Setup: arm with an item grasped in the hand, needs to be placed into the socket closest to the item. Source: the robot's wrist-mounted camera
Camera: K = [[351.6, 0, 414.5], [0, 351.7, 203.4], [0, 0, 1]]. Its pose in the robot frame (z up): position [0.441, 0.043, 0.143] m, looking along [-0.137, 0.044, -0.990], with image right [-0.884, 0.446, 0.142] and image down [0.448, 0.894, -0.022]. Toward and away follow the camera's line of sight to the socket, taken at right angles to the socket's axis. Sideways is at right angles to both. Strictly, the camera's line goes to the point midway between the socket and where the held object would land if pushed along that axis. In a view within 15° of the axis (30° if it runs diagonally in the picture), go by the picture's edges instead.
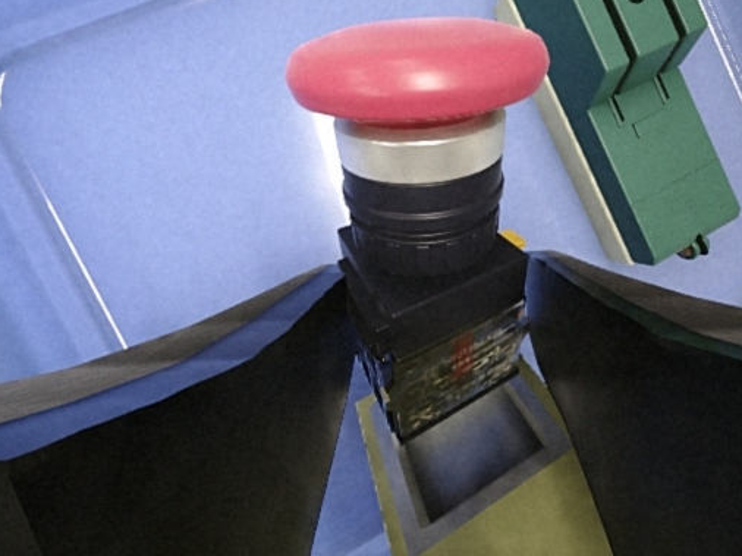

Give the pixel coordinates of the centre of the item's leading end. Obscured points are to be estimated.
[431, 359]

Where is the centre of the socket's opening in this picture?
[457, 423]

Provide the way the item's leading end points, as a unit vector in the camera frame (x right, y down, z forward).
[0.06, 0.86, 0.51]

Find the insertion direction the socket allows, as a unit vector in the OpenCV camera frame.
[0.33, 0.80, 0.50]

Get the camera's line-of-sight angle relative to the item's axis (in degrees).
36°

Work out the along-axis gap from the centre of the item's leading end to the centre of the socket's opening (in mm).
22 mm

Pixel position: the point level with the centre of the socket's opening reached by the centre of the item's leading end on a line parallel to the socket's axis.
[454, 403]

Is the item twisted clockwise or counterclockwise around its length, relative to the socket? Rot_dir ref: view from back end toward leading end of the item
counterclockwise

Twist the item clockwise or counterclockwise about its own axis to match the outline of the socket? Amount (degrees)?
clockwise, 7°

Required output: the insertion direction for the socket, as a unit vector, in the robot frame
[0.00, 0.89, -0.46]

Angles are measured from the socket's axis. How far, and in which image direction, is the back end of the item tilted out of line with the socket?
15° to the right

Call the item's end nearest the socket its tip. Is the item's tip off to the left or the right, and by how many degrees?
The left, 15°

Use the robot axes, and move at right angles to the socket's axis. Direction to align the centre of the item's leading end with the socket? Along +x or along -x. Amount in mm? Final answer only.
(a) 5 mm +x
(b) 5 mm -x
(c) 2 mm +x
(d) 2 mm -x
c

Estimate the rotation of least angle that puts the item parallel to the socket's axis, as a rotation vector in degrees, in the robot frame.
[5, 7, 14]

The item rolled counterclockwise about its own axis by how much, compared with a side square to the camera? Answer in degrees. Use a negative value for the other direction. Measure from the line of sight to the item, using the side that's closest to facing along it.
28

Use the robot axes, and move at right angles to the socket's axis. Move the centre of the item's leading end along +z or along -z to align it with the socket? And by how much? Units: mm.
+z, 5 mm

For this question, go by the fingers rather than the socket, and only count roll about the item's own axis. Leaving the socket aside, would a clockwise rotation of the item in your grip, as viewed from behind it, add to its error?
No

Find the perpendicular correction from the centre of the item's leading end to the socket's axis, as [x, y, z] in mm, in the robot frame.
[1.8, 2.6, 4.9]

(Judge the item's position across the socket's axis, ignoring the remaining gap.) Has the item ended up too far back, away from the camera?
Yes

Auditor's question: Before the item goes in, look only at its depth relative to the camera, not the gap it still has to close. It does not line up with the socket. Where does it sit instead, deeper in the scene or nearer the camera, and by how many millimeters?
Deeper in the scene, 5 mm
